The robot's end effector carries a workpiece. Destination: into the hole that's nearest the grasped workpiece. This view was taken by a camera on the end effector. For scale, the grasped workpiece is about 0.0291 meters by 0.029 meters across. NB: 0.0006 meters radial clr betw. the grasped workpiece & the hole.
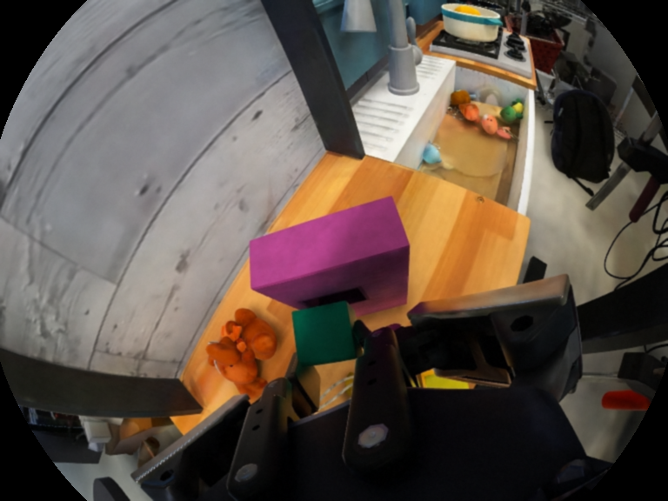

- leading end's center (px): (325, 311)
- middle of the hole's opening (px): (336, 300)
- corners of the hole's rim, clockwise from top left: (301, 301), (357, 287), (366, 299), (320, 310)
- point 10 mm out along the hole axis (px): (340, 317)
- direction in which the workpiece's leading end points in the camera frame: [-0.16, -0.88, 0.44]
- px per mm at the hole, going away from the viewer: 0.4
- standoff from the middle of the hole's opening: 4.8 mm
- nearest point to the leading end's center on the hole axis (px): (338, 309)
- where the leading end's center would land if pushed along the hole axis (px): (324, 302)

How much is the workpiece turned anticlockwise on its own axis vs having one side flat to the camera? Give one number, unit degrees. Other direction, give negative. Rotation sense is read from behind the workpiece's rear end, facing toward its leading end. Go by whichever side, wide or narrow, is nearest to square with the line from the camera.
+14

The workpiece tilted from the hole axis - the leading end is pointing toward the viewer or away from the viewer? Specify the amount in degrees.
0°

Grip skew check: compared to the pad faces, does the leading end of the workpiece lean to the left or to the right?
right

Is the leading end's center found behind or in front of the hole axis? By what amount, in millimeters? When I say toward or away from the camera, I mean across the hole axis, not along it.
Hard to tell from this view: probably between 4.0 mm in front and 6.0 mm behind. A closer look or another angle would help.

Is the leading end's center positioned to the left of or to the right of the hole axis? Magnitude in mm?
left, 7.3 mm
